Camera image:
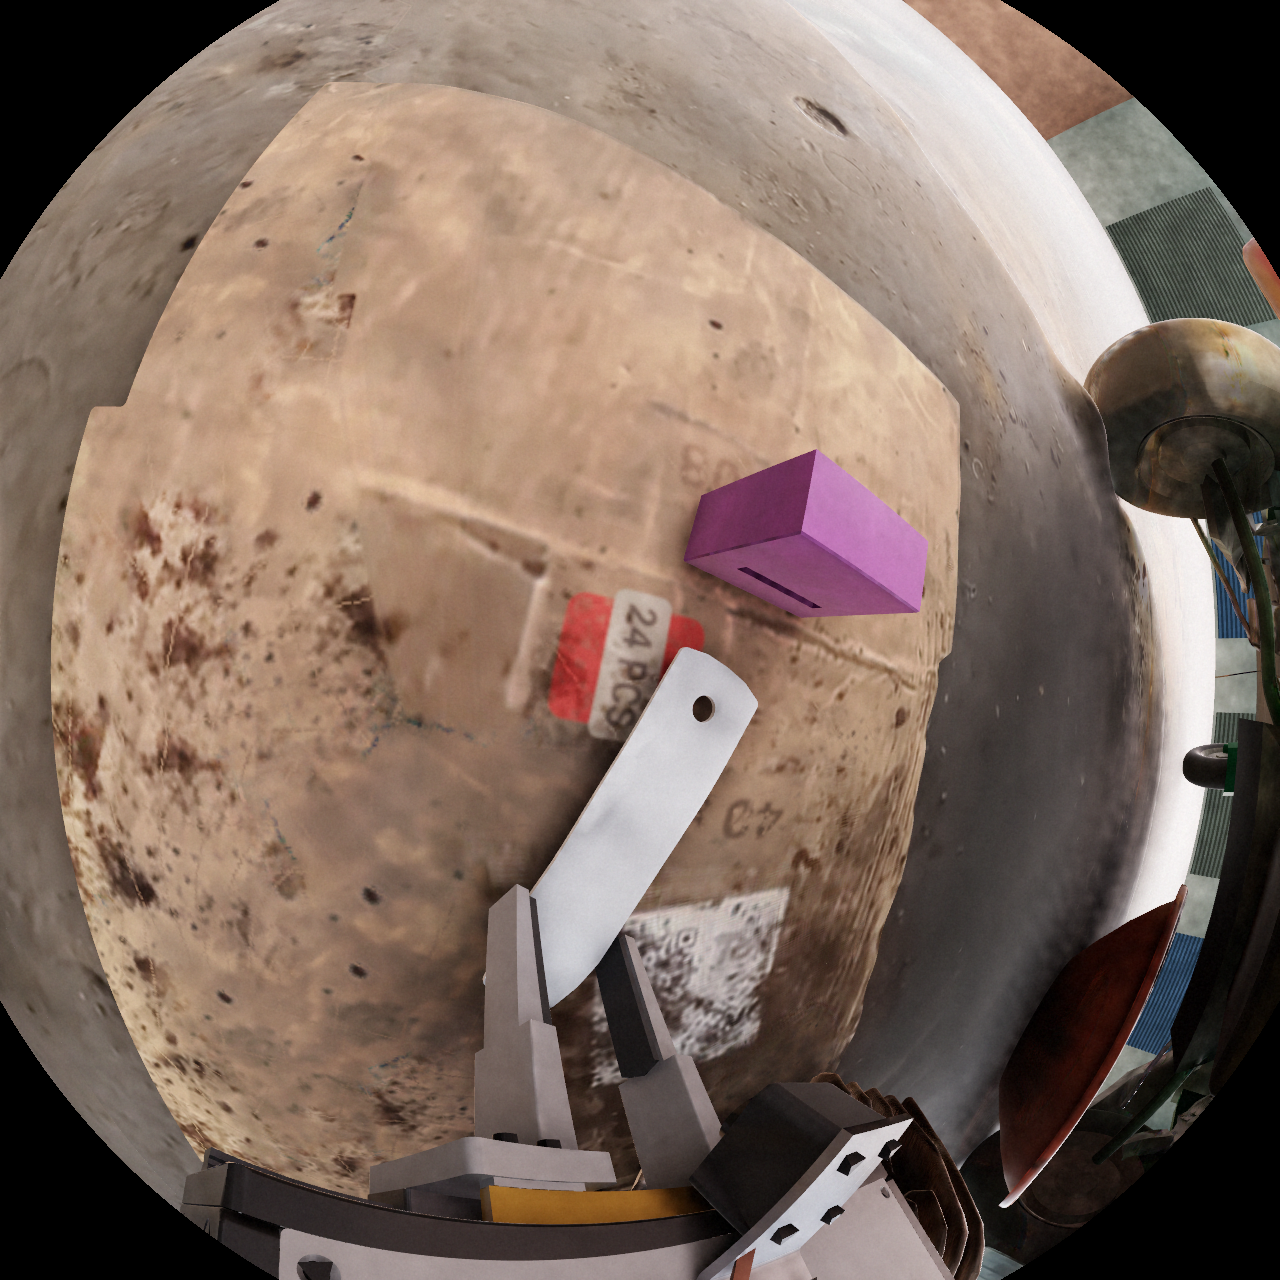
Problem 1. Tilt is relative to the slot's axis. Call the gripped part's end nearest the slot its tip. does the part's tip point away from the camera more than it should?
yes
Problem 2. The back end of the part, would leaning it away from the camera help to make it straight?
Yes
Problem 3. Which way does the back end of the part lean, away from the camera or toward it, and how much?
Toward the camera, 11 degrees.
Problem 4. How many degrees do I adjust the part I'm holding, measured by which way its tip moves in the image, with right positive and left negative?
-14°
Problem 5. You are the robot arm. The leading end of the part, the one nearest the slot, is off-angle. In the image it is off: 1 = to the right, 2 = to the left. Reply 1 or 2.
1
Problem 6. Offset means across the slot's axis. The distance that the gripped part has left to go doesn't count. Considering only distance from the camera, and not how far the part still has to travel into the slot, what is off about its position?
It is too close to the camera
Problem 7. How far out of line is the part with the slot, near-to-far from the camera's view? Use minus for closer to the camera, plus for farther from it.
-4.2 mm
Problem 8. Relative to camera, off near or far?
Near
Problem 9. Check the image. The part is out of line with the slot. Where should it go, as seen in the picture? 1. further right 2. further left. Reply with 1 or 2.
1
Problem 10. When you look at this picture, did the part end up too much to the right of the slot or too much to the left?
left
